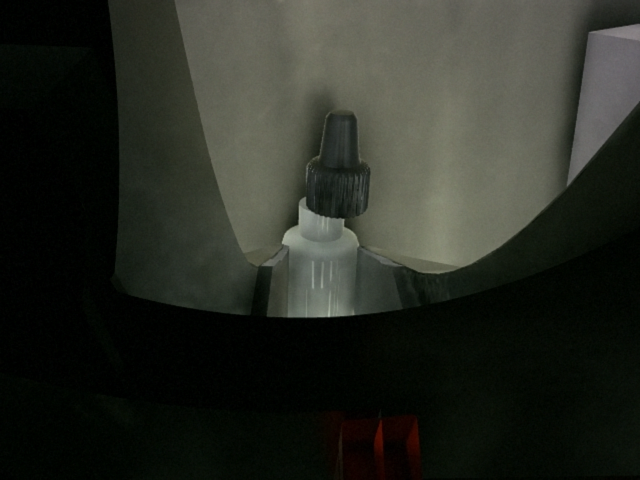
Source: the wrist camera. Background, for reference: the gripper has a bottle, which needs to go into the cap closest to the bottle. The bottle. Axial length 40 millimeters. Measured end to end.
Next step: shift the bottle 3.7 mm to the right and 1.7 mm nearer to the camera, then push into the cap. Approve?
Yes. It's already straight, so go ahead.
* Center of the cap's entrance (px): (336, 206)
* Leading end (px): (322, 203)
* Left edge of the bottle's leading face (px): (299, 202)
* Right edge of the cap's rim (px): (362, 207)
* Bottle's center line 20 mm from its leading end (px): (319, 269)
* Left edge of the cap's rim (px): (311, 204)
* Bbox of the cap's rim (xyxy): [311, 195, 361, 217]
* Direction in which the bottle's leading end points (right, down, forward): [0.04, -0.88, -0.47]
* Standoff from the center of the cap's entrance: 0.3 mm
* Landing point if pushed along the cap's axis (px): (322, 202)
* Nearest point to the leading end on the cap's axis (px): (336, 207)
